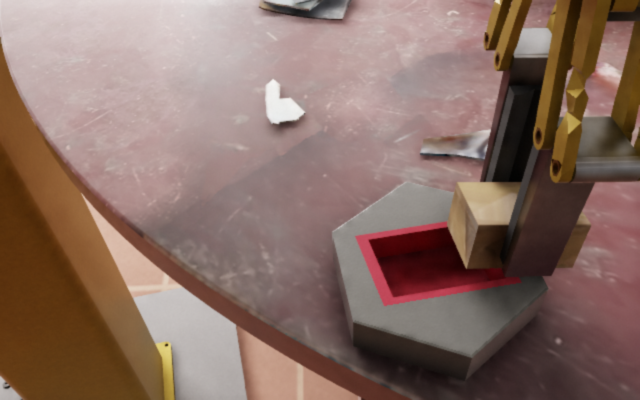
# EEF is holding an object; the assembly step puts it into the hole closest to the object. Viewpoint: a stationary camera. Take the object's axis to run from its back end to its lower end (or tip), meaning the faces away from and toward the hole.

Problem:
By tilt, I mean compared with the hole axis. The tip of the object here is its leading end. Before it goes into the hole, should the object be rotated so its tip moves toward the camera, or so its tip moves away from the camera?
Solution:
It should be rotated so its tip moves away from the camera.
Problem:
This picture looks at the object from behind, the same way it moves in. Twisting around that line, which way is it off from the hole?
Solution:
Clockwise.
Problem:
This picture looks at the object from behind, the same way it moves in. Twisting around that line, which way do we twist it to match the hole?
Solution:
Counterclockwise.
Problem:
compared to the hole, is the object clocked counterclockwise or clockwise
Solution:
clockwise
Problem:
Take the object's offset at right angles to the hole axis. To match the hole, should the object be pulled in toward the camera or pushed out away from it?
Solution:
Pulled in
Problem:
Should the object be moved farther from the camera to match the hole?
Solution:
No
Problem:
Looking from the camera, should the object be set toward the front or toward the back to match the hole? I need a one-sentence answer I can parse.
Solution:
It should be set toward the front.
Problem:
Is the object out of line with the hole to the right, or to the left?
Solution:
right
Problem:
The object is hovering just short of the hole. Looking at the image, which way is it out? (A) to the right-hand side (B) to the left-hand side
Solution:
A
